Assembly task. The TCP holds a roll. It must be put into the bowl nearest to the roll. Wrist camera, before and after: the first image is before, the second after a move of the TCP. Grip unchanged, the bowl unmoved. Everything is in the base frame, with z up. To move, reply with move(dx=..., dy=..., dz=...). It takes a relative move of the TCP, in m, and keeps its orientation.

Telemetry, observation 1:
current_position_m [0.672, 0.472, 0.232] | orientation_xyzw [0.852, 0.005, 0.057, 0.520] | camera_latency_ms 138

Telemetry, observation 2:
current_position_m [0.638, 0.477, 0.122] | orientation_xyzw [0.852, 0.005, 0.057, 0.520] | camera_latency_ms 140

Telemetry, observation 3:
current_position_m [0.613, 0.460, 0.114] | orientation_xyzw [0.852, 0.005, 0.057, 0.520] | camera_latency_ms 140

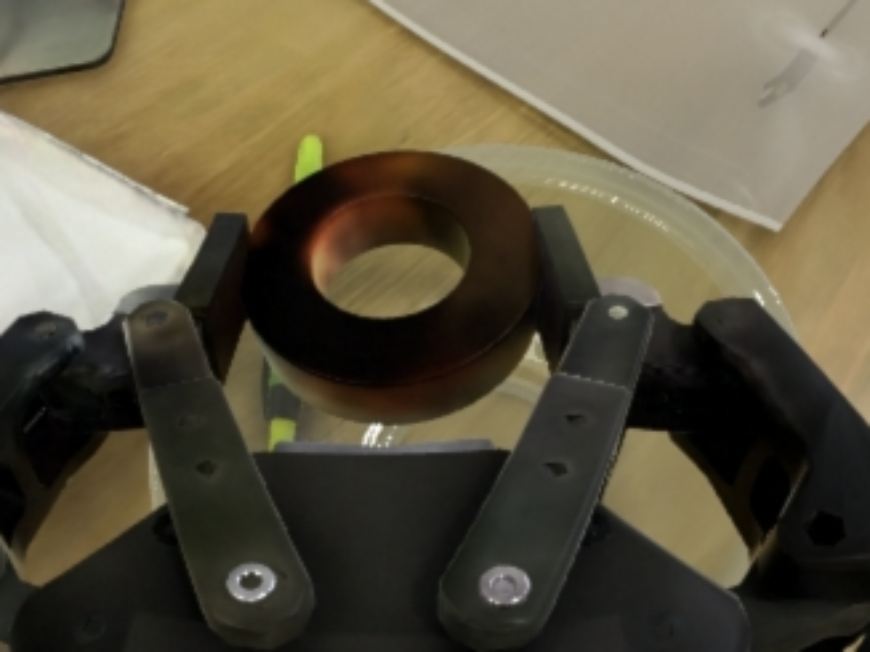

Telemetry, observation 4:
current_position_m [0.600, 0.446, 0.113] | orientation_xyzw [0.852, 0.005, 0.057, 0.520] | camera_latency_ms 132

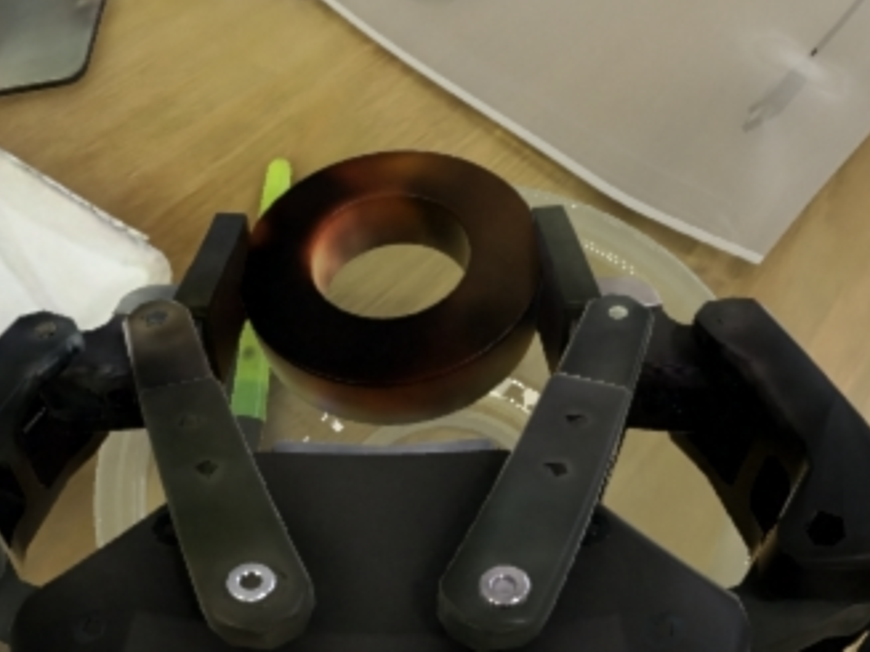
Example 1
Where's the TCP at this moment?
[0.600, 0.446, 0.113]

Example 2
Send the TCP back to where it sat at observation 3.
move(dx=0.013, dy=0.014, dz=0.001)

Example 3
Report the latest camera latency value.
132 ms
